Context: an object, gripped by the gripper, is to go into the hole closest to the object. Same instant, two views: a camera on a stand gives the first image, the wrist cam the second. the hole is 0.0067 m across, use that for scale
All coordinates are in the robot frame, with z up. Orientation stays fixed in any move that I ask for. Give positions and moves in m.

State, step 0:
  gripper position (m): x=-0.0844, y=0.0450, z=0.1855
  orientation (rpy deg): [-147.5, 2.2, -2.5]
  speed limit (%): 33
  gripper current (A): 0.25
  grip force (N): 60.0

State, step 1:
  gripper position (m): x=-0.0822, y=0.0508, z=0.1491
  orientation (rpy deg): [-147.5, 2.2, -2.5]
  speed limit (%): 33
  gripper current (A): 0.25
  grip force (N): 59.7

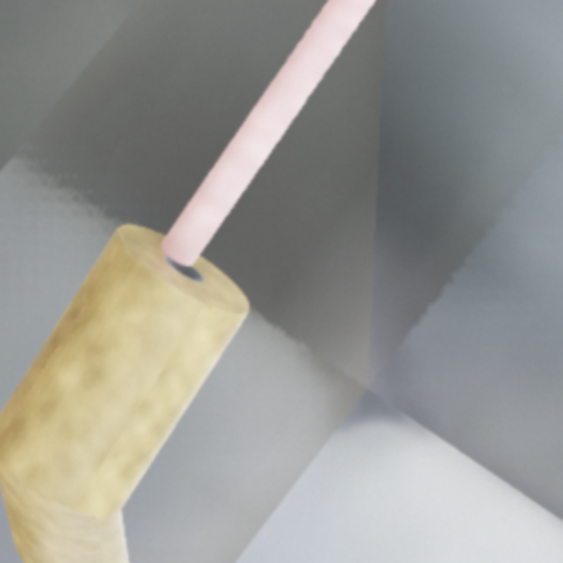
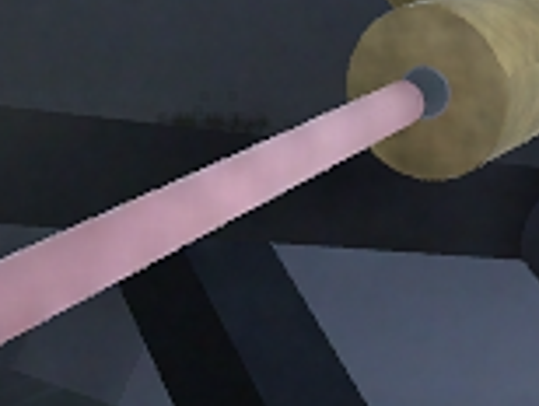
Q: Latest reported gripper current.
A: 0.25 A
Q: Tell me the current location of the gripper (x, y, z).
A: x=-0.0822, y=0.0508, z=0.1491
